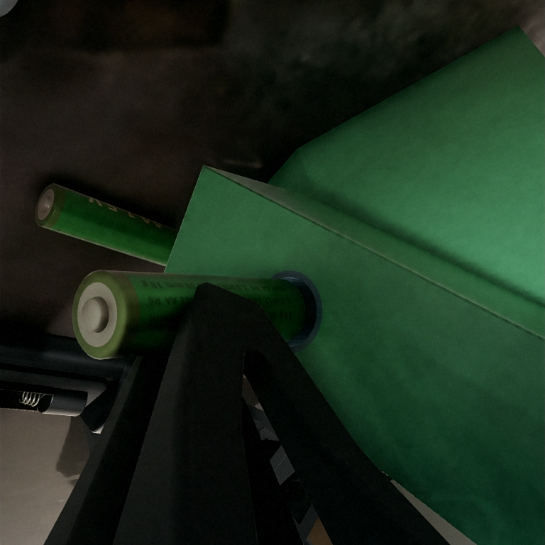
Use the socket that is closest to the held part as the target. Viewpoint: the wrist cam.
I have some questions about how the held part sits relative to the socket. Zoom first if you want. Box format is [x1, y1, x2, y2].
[130, 160, 400, 430]
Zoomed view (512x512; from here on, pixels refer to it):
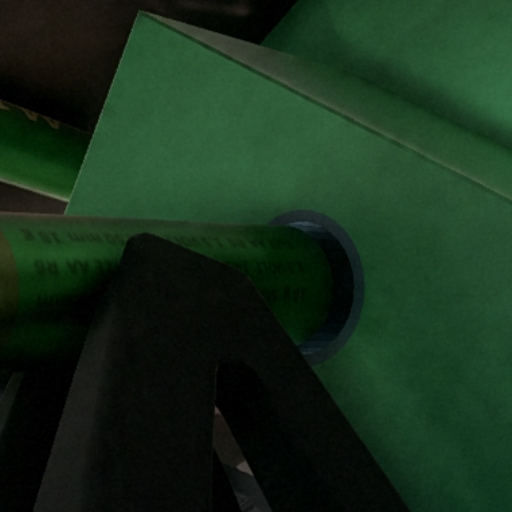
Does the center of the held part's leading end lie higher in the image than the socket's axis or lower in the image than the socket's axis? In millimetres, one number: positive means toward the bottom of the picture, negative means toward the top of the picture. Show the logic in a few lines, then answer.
Leading end at (286, 286), socket at (299, 287)
Gap along the axis ≈ 0.4 mm
Pushed straight in, it lands at (288, 286)
Its miss has a component of 1.2 px toward the top of the picture
Scale that way ≈ 8.55 px/mm
Offset = 1.2 / 8.55 = 0.1 mm
So: -0.1
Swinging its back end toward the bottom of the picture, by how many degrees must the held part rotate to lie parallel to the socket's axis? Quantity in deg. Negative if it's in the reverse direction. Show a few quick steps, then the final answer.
Leading end at (286, 286)
30 mm back along its center line: (100, 290)
If it were straight, that would be at (96, 279)
The difference has a component of 10.1 px toward the bottom of the picture
At about 10.37 px/mm, that's 10.1 / 10.37 = 1.0 mm
Its back end leans asin(1.0 / 30) = 2° that way, so its leading end points toward the top of the picture
So: -2
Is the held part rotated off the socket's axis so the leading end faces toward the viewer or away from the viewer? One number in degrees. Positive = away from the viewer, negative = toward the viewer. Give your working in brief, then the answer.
Leading end at (286, 286)
30 mm back along its center line: (100, 290)
If it were straight, that would be at (96, 279)
The difference has a component of 4.4 px toward the viewer
At about 7.11 px/mm, that's 4.4 / 7.11 = 0.6 mm
Its back end leans asin(0.6 / 30) = 1° that way, so its leading end points away from the viewer
So: 1
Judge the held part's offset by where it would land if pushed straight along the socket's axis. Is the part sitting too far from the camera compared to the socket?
Yes
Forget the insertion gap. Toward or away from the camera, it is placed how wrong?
Too far away from the camera
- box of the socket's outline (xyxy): [248, 221, 353, 354]
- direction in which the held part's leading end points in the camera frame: [0.61, 0.04, 0.79]
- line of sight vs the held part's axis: 37°
